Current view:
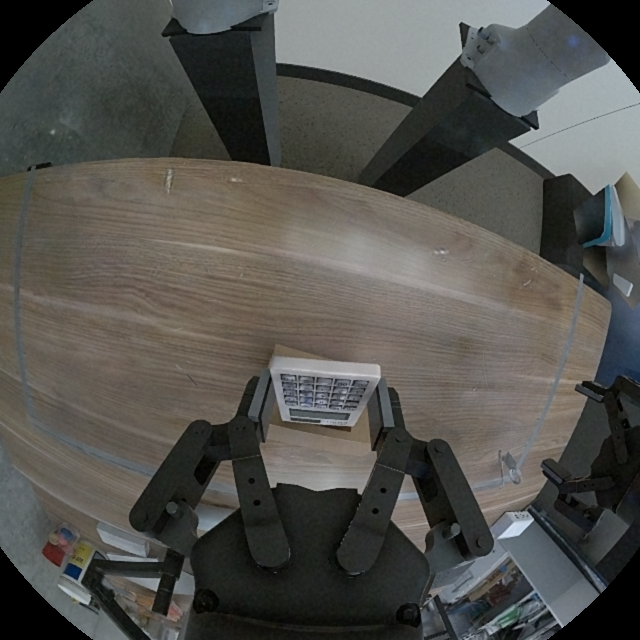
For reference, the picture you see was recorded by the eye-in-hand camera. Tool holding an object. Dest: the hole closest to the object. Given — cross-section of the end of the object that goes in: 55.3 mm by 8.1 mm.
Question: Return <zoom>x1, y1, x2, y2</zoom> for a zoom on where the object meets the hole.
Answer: <zoom>240, 290, 450, 500</zoom>
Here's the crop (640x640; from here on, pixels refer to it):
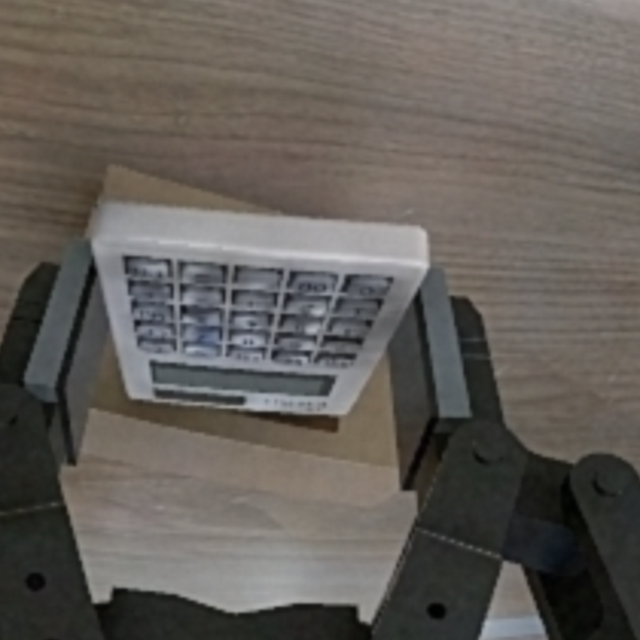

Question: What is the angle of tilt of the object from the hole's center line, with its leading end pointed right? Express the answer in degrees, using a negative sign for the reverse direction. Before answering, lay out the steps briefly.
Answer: Leading end at (238, 395)
50 mm back along its center line: (249, 321)
If it were straight, that would be at (315, 299)
The difference has a component of 63.8 px left
At about 4.75 px/mm, that's 63.8 / 4.75 = 13.4 mm
Its tail end leans asin(13.4 / 50) = 16° that way, so its leading end points right
So: 16

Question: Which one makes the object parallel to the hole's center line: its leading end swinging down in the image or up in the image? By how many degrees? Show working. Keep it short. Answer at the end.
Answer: Leading end at (238, 395)
50 mm back along its center line: (249, 321)
If it were straight, that would be at (315, 299)
The difference has a component of 27.2 px down in the image
At about 4.29 px/mm, that's 27.2 / 4.29 = 6.3 mm
Its tail end leans asin(6.3 / 50) = 7° that way, so its leading end points up in the image
So: 7° down

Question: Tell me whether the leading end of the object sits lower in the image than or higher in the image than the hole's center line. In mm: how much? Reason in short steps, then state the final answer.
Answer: Leading end at (238, 395), hole at (239, 392)
Gap along the axis ≈ 20.0 mm
Pushed straight in, it lands at (215, 423)
Its miss has a component of 33.8 px down in the image
Scale that way ≈ 3.27 px/mm
Offset = 33.8 / 3.27 = 10.3 mm
So: 10.3 mm lower

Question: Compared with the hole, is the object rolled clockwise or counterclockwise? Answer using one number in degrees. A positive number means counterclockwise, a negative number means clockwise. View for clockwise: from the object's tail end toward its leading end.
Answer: 2

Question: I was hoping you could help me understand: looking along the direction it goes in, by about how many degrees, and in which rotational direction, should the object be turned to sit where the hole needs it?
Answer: 2° clockwise

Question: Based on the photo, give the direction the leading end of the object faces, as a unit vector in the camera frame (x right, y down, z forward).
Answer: [-0.05, 0.62, 0.79]

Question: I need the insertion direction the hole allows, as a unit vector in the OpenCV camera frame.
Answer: [-0.32, 0.67, 0.67]

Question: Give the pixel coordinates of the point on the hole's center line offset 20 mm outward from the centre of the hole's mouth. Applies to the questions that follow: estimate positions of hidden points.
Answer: (263, 362)
